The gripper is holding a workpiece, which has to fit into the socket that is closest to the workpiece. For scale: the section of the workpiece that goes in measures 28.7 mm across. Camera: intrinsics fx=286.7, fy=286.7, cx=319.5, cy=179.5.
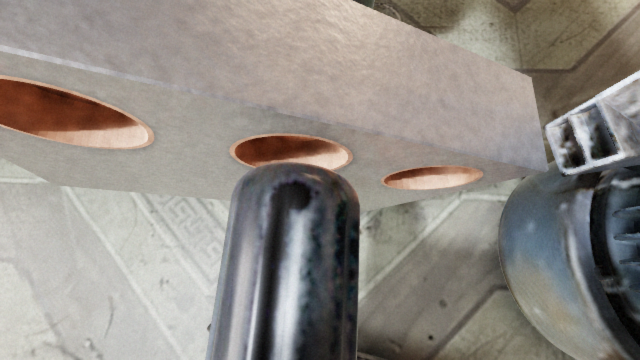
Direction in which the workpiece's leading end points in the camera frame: [0.08, -0.95, 0.29]
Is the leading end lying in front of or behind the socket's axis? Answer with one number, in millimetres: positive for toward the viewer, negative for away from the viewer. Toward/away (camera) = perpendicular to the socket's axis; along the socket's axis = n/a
8.8
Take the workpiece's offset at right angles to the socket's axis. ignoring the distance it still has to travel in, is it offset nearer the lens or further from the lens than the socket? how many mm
nearer the lens, 8.8 mm
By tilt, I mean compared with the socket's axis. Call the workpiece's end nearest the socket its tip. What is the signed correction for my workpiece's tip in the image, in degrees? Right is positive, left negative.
-4°
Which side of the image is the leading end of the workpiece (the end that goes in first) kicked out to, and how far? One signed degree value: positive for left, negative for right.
-4°
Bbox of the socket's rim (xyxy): [234, 135, 347, 172]
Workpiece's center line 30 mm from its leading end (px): (284, 313)
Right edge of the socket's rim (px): (347, 160)
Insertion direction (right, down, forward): [0.02, -0.97, 0.25]
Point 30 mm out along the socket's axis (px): (287, 274)
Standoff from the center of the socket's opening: 7.2 mm
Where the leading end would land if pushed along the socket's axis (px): (300, 146)
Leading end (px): (299, 174)
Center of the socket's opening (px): (292, 157)
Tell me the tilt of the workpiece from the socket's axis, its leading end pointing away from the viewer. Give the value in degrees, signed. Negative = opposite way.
2
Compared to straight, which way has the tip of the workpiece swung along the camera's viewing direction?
Away from the camera
